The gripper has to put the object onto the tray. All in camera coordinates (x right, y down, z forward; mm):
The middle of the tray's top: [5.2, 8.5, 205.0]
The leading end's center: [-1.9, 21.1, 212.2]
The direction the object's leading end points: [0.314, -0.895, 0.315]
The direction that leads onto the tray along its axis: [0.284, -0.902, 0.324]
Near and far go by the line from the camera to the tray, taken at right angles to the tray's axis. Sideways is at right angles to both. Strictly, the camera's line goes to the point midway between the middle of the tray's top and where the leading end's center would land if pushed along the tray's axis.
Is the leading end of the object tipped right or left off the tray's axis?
Right
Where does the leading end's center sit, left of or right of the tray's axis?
Left
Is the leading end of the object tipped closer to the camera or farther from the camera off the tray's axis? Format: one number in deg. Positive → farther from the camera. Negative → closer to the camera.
0
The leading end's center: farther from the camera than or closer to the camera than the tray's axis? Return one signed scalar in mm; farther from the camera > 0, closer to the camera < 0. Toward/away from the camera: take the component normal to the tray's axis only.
11
